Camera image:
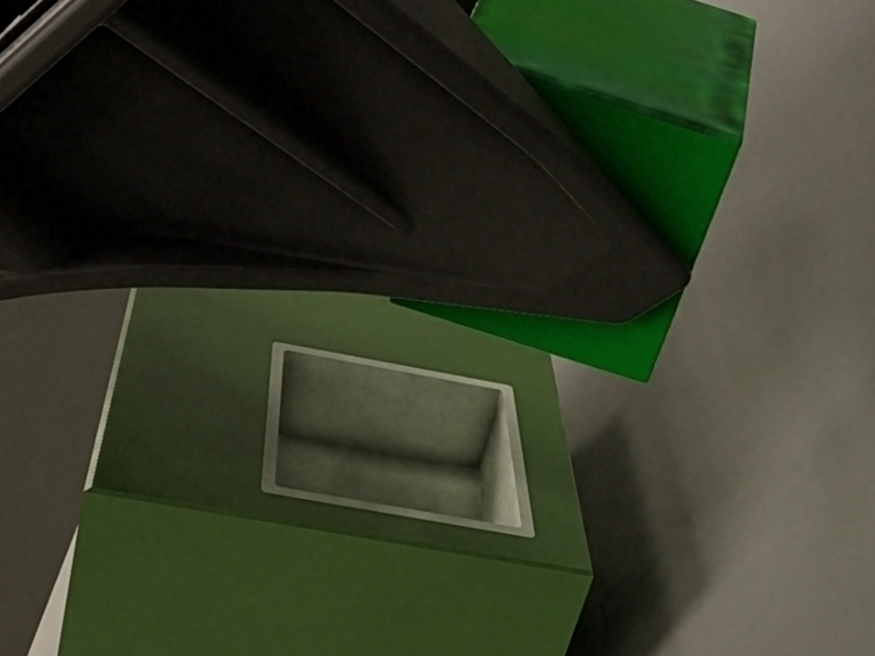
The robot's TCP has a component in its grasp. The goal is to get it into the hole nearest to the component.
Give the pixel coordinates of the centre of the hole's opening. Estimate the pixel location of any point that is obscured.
(396, 434)
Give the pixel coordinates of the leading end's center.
(538, 273)
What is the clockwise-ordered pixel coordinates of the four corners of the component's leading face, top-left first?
(442, 173), (671, 246), (647, 387), (386, 304)
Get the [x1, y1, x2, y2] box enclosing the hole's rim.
[274, 349, 521, 528]
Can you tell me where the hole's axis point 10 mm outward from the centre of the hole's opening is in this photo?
(411, 382)
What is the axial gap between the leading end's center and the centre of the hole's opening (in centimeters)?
3.70 cm
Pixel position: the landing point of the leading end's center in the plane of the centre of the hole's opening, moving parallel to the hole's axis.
(475, 477)
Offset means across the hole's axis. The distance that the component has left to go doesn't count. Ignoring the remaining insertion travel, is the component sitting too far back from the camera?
No.
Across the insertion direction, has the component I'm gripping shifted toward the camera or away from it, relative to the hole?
It has shifted toward the camera.
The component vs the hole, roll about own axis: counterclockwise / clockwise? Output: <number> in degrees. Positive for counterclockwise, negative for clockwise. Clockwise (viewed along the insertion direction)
-13
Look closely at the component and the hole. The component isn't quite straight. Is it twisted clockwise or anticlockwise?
clockwise
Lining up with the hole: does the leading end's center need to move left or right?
left
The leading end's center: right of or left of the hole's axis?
right
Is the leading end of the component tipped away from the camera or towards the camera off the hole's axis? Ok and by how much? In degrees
away, 6°
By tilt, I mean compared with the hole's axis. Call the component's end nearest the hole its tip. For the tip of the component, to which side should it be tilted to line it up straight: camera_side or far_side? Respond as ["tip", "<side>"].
["tip", "camera_side"]
